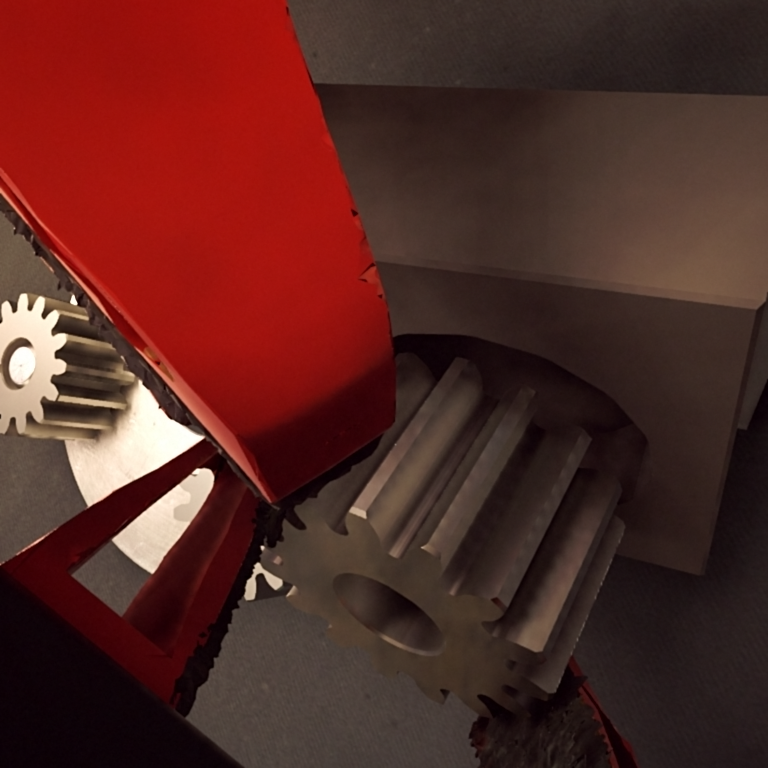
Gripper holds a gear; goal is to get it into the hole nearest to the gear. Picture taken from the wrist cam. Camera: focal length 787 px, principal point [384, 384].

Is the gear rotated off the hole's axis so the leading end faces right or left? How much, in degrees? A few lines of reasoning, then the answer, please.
Leading end at [477, 466]
20 mm back along its center line: [408, 581]
If it were straight, that would be at [428, 599]
The difference has a component of 25.0 px left
At about 7.95 px/mm, that's 25.0 / 7.95 = 3.1 mm
Its tail end leans asin(3.1 / 20) = 9° that way, so its leading end points right
Answer: Right, 9 deg

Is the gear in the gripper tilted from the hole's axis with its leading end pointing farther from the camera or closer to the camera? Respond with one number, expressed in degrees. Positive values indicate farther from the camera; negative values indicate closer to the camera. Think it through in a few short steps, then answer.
If it were straight, the gear would be seen about 64° from end-on
It's seen about 57° from end-on
Its tail end leans 64 - 57 = 7° closer to the camera, so its leading end points farther from the camera
Answer: 7

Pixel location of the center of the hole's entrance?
[491, 433]

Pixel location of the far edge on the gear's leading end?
[449, 533]

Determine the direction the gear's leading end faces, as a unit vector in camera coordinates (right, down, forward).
[0.50, -0.66, 0.56]

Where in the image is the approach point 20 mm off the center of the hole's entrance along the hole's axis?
[445, 558]

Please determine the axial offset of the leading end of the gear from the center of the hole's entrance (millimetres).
6.0 mm
